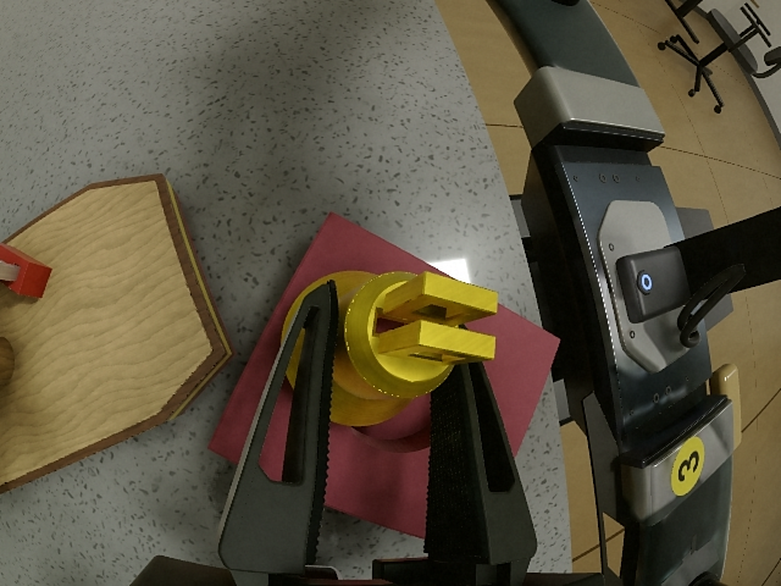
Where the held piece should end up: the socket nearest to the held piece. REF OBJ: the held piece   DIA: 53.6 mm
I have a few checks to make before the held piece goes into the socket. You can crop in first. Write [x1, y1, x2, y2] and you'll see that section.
[140, 140, 550, 550]
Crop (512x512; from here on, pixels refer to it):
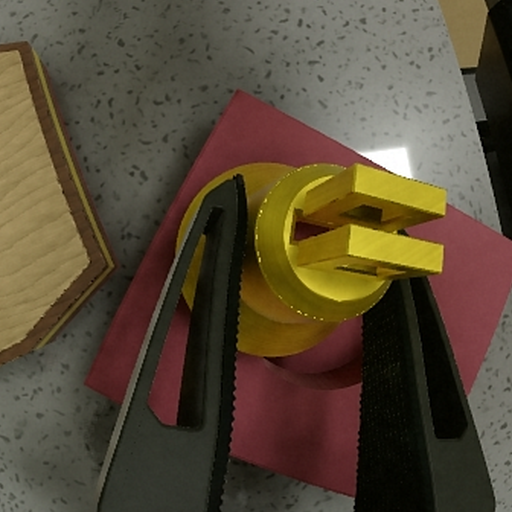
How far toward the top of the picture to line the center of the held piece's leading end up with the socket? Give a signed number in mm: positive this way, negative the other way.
-13
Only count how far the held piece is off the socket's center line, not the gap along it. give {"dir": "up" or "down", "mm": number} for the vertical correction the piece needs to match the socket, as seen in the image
{"dir": "down", "mm": 13}
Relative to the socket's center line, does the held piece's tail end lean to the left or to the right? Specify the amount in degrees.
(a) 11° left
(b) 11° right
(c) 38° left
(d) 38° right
b
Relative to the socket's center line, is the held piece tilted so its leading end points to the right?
no
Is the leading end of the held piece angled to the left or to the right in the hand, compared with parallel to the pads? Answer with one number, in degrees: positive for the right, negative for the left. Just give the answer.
1
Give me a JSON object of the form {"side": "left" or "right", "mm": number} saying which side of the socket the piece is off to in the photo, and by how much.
{"side": "left", "mm": 19}
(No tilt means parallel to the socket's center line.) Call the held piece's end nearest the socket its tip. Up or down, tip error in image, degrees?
Down 4°
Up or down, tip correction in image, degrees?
Up 4°
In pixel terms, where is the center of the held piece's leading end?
(274, 258)
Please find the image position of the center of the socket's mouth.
(331, 301)
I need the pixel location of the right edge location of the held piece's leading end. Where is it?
(360, 260)
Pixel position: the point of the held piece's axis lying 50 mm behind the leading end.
(367, 230)
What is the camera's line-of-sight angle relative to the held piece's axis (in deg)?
20°
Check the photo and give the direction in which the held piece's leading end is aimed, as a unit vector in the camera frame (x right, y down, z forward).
[-0.40, 0.23, 0.89]
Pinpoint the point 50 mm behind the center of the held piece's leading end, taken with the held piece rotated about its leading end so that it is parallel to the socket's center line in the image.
(315, 249)
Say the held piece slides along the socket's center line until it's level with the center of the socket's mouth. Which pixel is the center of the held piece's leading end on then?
(269, 259)
